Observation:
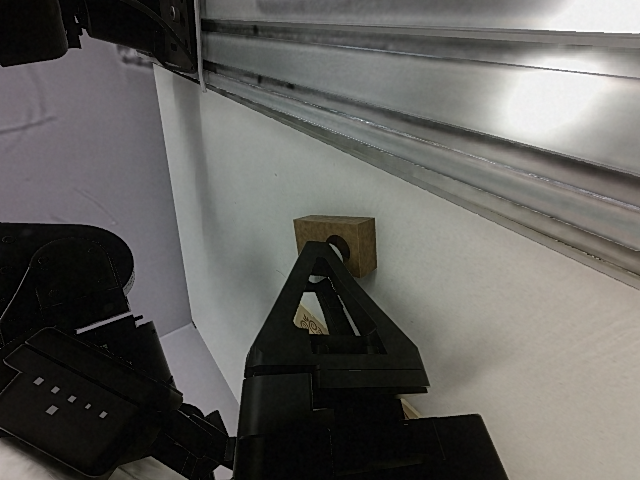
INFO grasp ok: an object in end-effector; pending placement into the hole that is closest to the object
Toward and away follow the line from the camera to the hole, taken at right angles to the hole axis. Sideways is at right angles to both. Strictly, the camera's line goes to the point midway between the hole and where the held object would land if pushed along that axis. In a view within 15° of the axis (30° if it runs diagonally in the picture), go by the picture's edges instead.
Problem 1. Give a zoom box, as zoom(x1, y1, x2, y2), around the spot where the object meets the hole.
zoom(290, 200, 390, 300)
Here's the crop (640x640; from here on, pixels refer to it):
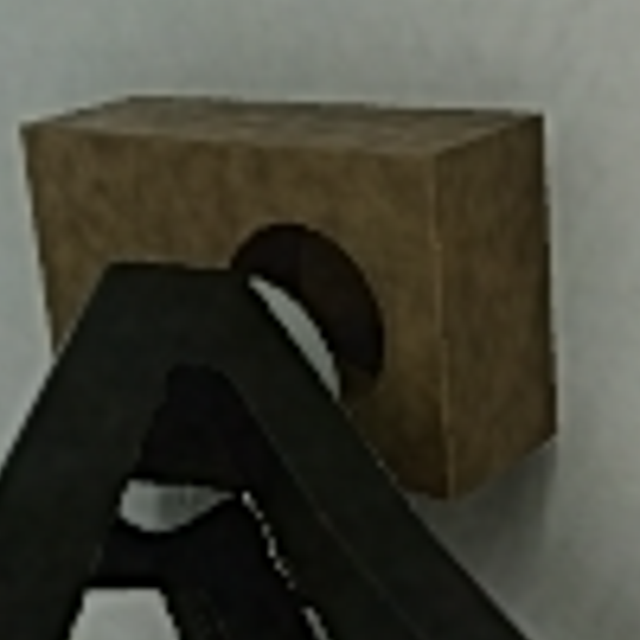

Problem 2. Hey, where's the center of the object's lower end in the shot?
(272, 364)

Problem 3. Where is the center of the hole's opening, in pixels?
(301, 321)

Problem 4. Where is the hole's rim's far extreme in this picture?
(239, 351)

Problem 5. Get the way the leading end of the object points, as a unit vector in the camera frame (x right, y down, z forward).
[0.75, -0.34, 0.57]

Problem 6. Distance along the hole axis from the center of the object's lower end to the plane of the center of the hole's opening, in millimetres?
2.4 mm

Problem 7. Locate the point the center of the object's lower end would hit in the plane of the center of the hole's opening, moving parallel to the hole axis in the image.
(287, 357)

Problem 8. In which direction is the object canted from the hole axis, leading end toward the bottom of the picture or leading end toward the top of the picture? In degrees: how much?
1.9° up

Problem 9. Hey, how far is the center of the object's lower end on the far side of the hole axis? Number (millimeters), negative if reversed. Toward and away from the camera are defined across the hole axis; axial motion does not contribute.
4.3
